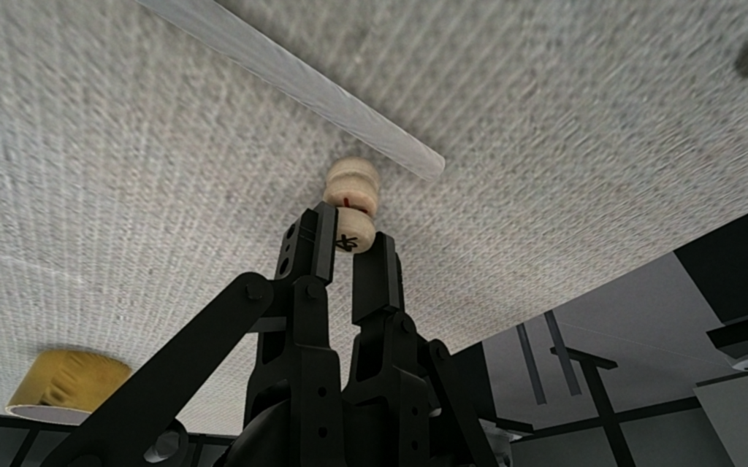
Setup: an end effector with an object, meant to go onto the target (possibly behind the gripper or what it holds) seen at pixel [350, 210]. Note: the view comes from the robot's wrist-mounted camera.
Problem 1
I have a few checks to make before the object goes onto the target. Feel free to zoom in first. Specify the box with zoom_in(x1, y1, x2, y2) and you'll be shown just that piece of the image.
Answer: zoom_in(290, 170, 400, 280)
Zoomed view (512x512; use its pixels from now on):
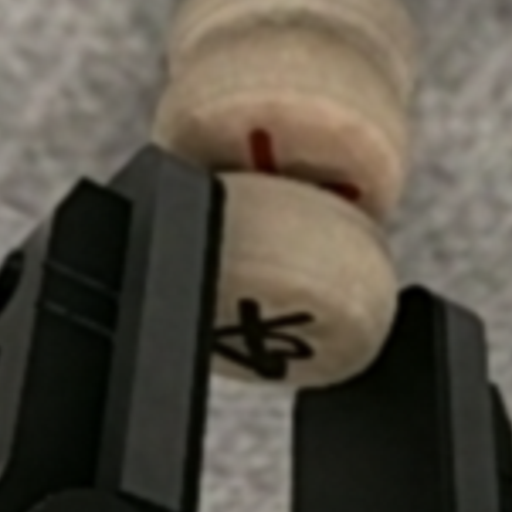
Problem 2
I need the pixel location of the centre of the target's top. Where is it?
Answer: [279, 188]
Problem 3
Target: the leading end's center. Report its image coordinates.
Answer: [274, 234]
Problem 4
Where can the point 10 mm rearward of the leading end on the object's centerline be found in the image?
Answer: [255, 325]
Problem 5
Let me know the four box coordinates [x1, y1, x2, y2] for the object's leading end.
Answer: [153, 165, 395, 295]
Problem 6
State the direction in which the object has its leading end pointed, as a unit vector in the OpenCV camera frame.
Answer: [0.14, -0.87, 0.48]
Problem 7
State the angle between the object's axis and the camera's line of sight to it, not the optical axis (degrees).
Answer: 60°
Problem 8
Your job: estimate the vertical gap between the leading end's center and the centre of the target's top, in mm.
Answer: 3 mm
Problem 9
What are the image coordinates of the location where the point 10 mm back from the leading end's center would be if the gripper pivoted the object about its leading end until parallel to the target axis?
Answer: [269, 315]
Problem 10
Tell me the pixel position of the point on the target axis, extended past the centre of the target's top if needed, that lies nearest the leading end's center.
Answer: [277, 213]
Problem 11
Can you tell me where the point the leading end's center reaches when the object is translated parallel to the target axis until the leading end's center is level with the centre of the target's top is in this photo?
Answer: [275, 209]
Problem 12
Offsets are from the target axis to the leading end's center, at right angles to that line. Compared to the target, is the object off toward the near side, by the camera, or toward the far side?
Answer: Toward the far side, 3 mm.
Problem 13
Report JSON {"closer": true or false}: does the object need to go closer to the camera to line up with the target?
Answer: {"closer": true}
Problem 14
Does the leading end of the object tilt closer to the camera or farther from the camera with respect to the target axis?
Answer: Closer
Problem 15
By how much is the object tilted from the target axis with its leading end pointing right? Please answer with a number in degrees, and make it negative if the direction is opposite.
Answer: +7
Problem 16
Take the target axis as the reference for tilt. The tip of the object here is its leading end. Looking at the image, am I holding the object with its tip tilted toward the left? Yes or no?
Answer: No
